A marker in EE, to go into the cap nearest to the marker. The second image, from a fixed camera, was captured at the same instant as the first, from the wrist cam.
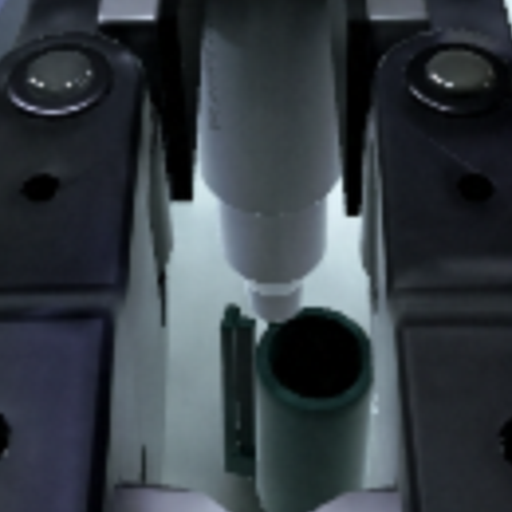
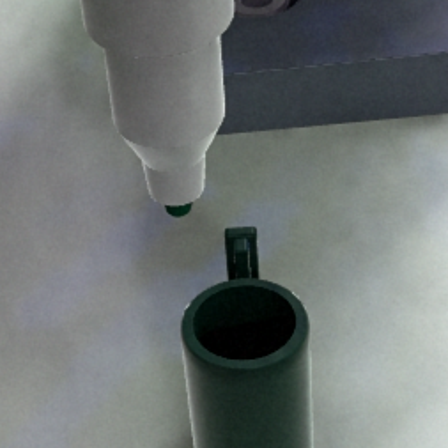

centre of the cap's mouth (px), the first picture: (315, 356)
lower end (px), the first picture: (276, 320)
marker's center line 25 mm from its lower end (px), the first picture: (271, 189)
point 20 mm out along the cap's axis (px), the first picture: (317, 264)
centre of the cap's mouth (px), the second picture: (244, 322)
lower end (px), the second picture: (179, 213)
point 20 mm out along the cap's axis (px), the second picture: (236, 210)
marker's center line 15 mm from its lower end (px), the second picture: (169, 119)
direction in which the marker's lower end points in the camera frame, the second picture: [0.09, 0.71, 0.69]
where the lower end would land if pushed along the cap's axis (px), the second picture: (188, 303)
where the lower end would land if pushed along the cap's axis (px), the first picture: (277, 395)
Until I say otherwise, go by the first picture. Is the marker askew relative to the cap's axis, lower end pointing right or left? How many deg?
1° right
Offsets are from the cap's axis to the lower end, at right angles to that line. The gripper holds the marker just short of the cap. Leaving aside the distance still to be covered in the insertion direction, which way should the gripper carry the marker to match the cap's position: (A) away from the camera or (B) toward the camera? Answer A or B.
A
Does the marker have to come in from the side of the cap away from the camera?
No
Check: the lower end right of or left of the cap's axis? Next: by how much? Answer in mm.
5.5 mm left
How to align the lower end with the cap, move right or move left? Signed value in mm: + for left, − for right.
-5.5
